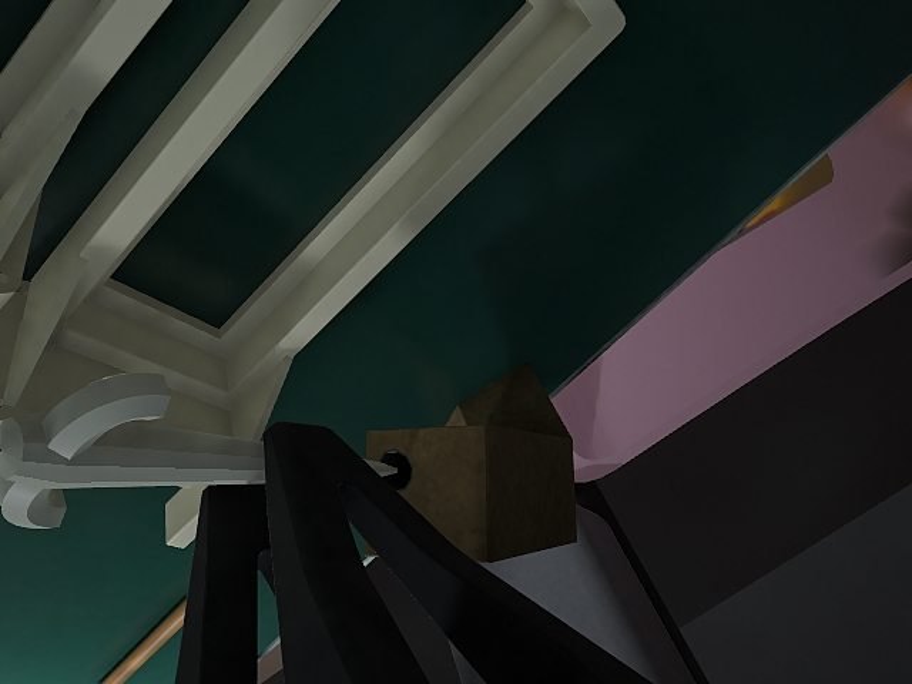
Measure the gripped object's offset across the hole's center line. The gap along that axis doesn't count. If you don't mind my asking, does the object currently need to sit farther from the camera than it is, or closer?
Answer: farther
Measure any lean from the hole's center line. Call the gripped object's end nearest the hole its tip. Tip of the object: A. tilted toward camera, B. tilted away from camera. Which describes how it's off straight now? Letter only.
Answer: A
